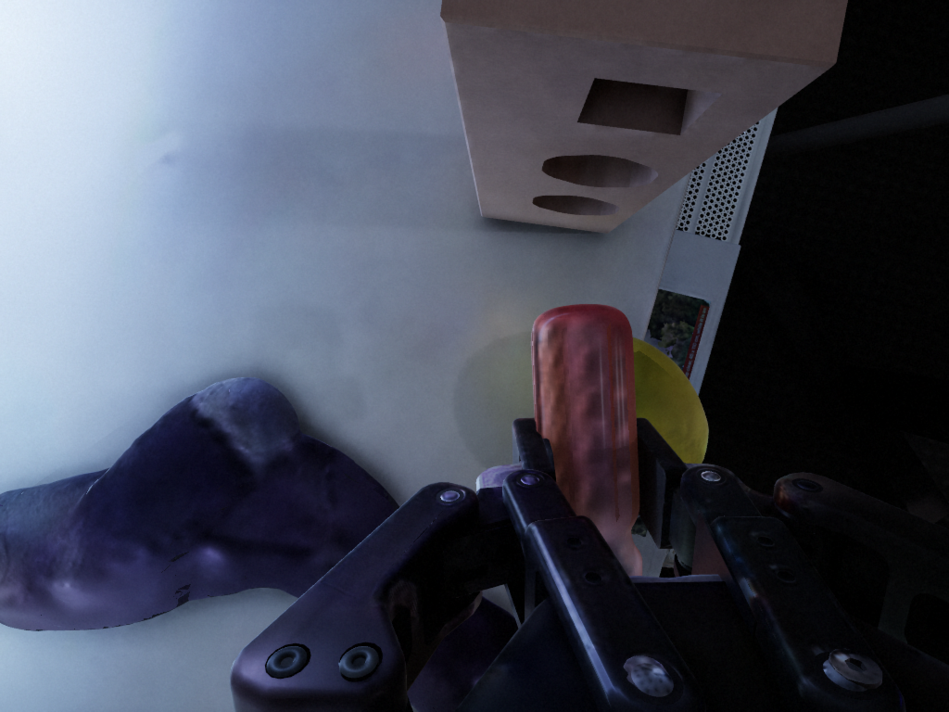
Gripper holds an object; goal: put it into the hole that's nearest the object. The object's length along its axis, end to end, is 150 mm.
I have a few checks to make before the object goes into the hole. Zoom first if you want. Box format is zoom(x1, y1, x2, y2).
zoom(410, 70, 900, 560)
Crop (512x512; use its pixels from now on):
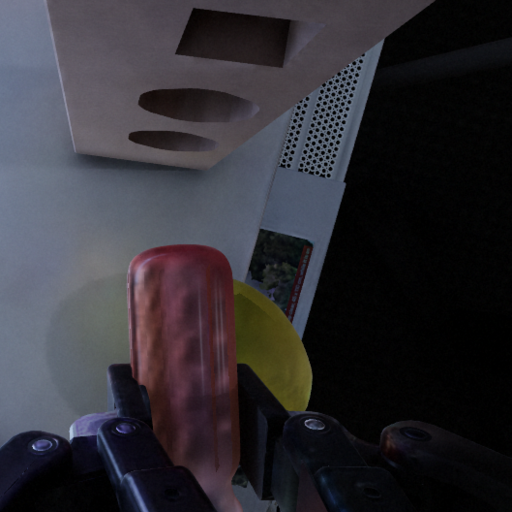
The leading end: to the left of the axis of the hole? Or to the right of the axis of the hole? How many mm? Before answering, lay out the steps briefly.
Leading end at (176, 244), hole at (196, 107)
Gap along the axis ≈ 39.3 mm
Pushed straight in, it lands at (199, 99)
Its miss has a component of 1.2 px to the right
Scale that way ≈ 3.69 px/mm
Offset = 1.2 / 3.69 = 0.3 mm
So: right, 0.3 mm
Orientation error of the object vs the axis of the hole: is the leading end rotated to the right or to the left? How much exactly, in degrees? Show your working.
Leading end at (176, 244)
50 mm back along its center line: (185, 426)
If it were straight, that would be at (149, 421)
The difference has a component of 36.0 px to the right
At about 3.66 px/mm, that's 36.0 / 3.66 = 9.8 mm
Its tail end leans asin(9.8 / 50) = 11° that way, so its leading end points to the left
So: left, 11°
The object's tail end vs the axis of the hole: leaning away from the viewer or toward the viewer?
toward
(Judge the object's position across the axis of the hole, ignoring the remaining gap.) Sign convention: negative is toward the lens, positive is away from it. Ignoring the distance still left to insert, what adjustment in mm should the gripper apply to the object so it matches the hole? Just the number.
7.7
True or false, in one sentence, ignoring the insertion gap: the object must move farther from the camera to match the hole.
True, it must move farther from the camera.
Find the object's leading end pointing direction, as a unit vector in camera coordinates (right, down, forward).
[-0.05, -1.00, -0.01]
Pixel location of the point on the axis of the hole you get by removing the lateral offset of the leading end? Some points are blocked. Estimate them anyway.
(175, 245)
